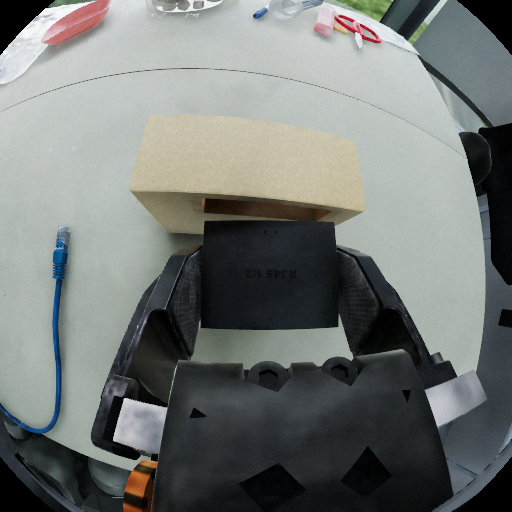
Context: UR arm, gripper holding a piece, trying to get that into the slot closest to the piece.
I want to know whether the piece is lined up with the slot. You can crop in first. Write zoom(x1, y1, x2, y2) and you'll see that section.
zoom(170, 160, 390, 380)
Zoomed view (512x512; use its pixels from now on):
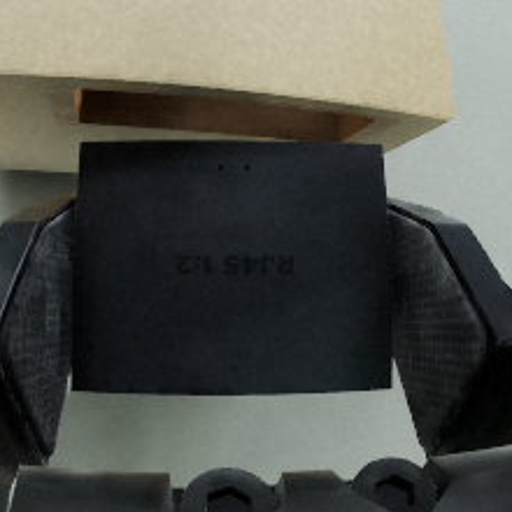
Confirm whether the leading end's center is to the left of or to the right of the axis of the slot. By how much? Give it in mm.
Right, 1.7 mm
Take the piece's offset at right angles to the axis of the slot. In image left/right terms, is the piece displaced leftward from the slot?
No
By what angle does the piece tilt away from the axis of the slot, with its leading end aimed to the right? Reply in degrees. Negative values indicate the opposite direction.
-2
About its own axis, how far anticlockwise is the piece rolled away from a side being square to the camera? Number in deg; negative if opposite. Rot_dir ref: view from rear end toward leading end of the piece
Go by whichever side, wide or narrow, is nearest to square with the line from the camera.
-3
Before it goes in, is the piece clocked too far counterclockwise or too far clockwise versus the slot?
counterclockwise
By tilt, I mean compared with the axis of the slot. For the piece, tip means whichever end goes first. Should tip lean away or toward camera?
toward
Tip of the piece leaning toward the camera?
No
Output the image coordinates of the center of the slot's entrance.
(223, 118)
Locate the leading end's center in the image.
(231, 156)
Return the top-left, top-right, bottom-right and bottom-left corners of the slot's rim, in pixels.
(72, 88), (378, 118), (337, 145), (78, 123)
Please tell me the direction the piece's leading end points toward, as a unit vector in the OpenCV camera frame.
[0.01, -0.98, 0.19]
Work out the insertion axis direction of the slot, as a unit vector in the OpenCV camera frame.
[0.03, -0.99, 0.13]
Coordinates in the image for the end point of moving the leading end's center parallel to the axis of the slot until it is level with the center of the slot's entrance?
(231, 122)
